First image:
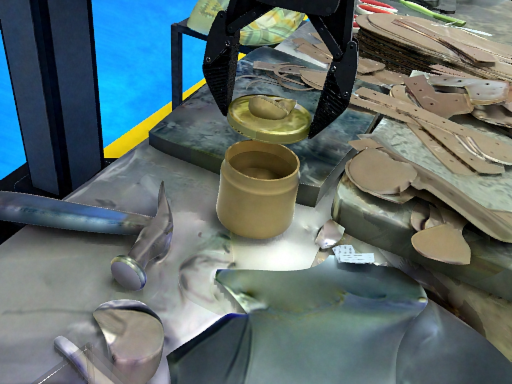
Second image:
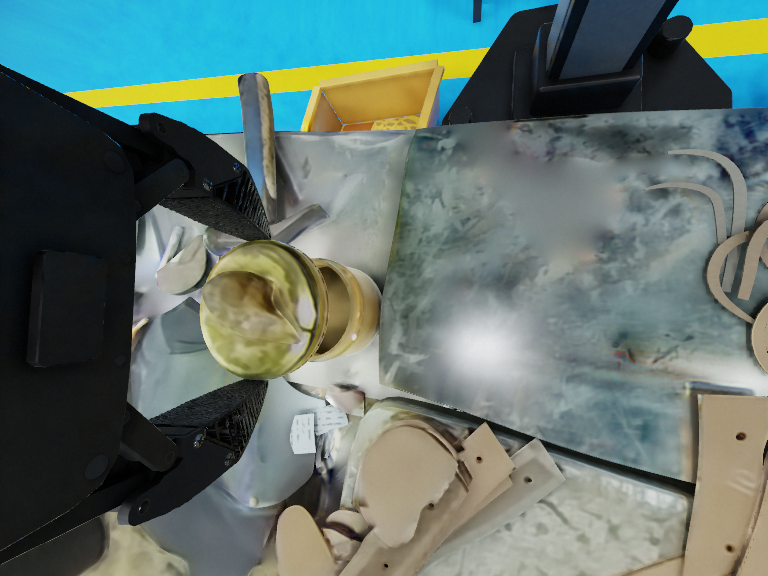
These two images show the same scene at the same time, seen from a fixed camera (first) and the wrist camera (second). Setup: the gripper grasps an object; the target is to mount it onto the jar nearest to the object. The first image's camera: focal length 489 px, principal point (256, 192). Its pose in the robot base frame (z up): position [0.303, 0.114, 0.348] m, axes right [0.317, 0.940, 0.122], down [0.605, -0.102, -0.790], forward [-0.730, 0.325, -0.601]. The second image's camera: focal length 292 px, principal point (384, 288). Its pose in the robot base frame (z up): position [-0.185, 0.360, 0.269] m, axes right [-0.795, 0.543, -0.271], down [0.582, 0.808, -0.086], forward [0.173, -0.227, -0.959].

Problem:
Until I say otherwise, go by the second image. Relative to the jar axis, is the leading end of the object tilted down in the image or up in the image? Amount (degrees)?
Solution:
1° up
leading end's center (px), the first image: (269, 121)
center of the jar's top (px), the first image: (262, 158)
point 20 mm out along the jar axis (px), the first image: (265, 142)
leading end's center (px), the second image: (267, 308)
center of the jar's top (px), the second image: (304, 308)
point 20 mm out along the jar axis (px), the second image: (289, 308)
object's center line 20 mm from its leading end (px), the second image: (244, 308)
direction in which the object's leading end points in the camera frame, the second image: [0.25, 0.07, 0.96]
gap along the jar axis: 44 mm
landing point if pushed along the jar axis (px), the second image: (304, 309)
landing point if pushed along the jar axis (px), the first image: (263, 158)
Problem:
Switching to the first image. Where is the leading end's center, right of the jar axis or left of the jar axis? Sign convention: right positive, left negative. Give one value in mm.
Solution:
1
